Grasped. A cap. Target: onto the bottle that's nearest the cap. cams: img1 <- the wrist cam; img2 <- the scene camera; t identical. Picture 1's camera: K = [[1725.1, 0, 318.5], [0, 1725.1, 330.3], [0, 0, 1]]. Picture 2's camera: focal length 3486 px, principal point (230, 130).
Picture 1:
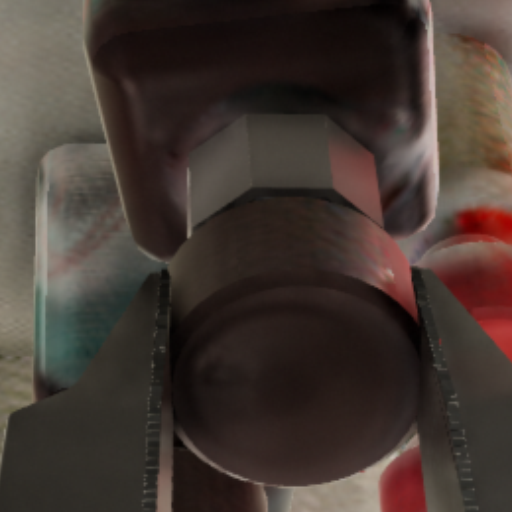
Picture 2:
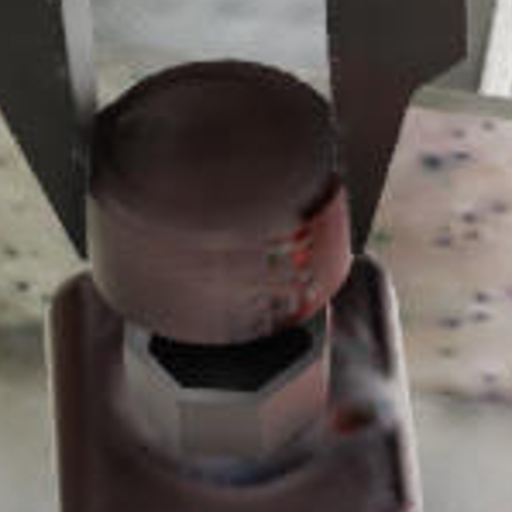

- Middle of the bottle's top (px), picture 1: (286, 256)
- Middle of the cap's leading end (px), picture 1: (288, 304)
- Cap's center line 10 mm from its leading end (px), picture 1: (292, 360)
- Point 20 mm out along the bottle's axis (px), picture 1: (298, 397)
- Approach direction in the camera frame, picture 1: [-0.08, -0.76, 0.65]
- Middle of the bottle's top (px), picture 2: (227, 314)
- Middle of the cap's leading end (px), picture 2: (221, 251)
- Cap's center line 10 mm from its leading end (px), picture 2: (215, 181)
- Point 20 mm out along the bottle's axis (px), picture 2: (219, 212)
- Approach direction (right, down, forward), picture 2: [0.04, 0.55, 0.83]
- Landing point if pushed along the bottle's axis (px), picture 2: (224, 296)
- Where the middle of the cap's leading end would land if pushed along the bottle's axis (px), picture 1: (283, 242)
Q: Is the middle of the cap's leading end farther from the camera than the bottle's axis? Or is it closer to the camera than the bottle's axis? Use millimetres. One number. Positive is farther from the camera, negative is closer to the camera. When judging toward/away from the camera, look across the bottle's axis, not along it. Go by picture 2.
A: 2.2
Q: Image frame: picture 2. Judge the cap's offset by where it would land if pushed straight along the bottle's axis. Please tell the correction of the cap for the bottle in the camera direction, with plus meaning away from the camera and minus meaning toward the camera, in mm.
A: -2.2 mm
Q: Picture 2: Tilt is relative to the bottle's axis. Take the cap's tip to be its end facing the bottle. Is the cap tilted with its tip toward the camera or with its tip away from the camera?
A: It's tilted 14° with its tip toward the camera.
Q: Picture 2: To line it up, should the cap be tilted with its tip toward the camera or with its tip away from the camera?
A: Tilt it 14° with its tip away from the camera.
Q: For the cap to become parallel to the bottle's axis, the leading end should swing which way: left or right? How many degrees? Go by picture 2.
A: 0 degrees
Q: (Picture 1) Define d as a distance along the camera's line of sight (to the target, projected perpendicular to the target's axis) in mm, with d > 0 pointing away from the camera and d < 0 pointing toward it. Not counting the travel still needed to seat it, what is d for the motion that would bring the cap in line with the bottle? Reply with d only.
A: 2.2
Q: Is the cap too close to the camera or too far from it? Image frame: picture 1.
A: Too close
